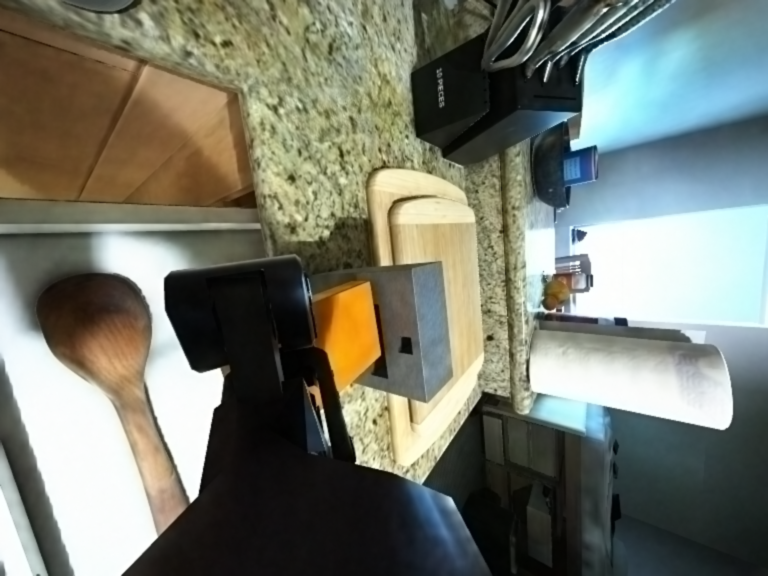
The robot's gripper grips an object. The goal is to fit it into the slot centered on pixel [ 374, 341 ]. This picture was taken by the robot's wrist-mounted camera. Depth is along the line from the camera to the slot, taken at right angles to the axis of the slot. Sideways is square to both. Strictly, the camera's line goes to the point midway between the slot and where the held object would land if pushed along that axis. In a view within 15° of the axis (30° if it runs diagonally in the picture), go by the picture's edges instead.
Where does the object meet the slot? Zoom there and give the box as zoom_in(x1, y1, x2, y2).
zoom_in(210, 170, 470, 430)
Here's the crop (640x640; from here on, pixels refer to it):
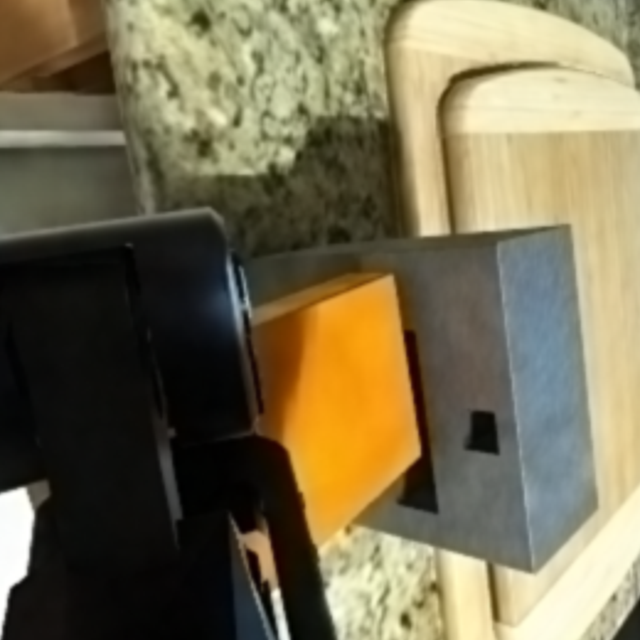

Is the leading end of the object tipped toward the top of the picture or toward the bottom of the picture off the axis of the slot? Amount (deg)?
Up, 7°

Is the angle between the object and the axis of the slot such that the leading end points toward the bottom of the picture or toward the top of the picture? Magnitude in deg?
Up, 7°

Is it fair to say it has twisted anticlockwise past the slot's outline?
No

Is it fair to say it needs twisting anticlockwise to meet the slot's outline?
Yes

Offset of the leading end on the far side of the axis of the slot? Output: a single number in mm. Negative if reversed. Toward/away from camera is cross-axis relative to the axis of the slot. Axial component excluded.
-11.4

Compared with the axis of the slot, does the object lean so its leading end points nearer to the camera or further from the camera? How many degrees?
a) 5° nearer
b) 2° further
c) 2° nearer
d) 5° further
d

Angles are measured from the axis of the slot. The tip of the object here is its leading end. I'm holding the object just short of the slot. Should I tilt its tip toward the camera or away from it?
Toward the camera.
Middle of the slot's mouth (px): (405, 421)
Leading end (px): (386, 365)
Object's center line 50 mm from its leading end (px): (290, 426)
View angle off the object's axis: 40°
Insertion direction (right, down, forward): [0.61, -0.18, 0.77]
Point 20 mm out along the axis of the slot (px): (367, 440)
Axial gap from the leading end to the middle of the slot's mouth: 8.5 mm
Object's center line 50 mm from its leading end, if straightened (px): (271, 411)
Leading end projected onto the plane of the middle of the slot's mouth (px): (401, 358)
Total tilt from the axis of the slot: 9°
